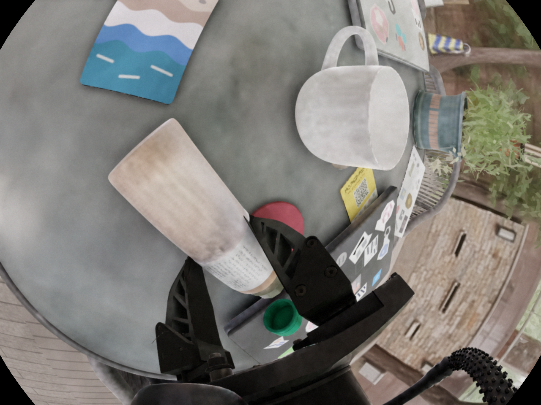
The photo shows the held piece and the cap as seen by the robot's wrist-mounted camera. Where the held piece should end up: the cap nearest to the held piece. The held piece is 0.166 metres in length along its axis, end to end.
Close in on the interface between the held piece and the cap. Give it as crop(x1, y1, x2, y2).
crop(170, 180, 370, 380)
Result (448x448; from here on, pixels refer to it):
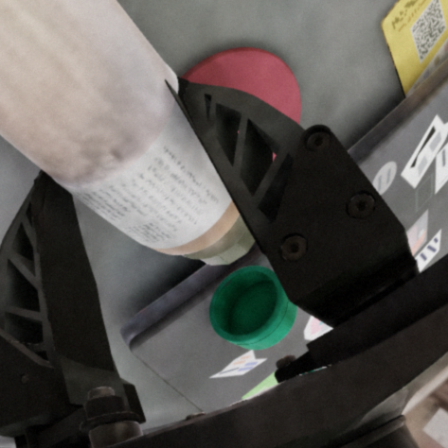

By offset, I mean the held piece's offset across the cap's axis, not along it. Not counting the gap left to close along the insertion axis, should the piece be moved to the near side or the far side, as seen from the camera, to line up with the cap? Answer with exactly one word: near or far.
near

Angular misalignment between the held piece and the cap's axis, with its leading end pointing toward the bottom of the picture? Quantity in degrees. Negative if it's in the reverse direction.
-0.8

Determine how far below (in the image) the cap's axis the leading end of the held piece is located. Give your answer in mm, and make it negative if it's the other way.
-21

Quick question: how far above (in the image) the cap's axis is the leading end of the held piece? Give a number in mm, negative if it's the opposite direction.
+21

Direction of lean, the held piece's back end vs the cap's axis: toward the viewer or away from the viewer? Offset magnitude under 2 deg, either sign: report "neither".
Toward

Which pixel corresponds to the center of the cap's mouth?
(244, 302)

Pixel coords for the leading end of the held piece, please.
(224, 229)

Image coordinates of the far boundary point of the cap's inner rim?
(224, 285)

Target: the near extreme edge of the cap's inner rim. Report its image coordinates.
(267, 321)

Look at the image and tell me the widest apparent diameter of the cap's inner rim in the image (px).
71 px

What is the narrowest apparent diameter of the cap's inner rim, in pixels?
56 px

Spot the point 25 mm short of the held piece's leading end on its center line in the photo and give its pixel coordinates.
(196, 204)

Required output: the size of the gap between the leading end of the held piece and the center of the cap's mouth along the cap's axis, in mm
34 mm

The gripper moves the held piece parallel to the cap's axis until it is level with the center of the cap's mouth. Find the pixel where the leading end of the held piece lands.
(261, 261)
